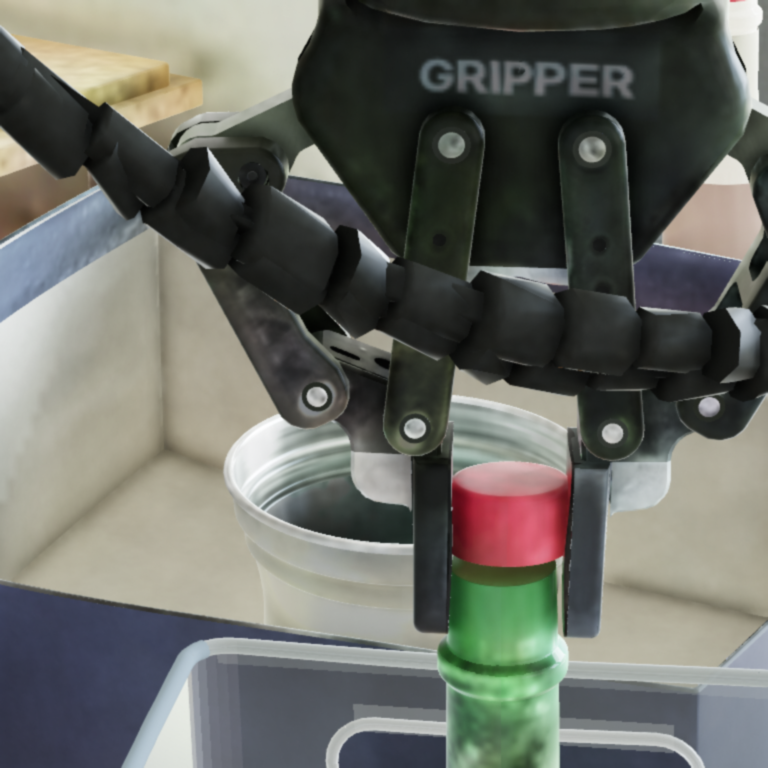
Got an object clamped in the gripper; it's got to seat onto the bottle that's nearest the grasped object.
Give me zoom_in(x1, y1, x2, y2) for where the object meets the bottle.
zoom_in(410, 400, 620, 610)
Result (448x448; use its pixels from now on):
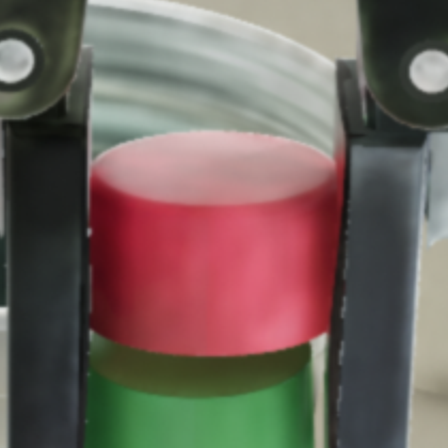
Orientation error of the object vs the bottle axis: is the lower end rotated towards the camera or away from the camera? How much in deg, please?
4.4° towards
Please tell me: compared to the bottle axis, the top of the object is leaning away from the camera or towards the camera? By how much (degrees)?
4.4° away
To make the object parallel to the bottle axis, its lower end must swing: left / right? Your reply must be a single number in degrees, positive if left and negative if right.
-0.4
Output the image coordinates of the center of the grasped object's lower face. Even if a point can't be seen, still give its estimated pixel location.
(210, 312)
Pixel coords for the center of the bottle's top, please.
(197, 349)
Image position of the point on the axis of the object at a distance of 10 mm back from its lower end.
(210, 209)
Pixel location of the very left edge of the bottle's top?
(80, 349)
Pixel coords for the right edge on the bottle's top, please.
(313, 349)
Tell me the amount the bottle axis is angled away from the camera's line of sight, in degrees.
65.4
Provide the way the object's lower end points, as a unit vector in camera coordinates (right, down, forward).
[0.01, 0.96, 0.29]
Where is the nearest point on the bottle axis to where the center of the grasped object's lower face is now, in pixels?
(197, 317)
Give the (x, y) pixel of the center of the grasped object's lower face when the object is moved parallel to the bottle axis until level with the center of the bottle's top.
(210, 344)
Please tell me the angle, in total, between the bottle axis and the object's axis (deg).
4.5
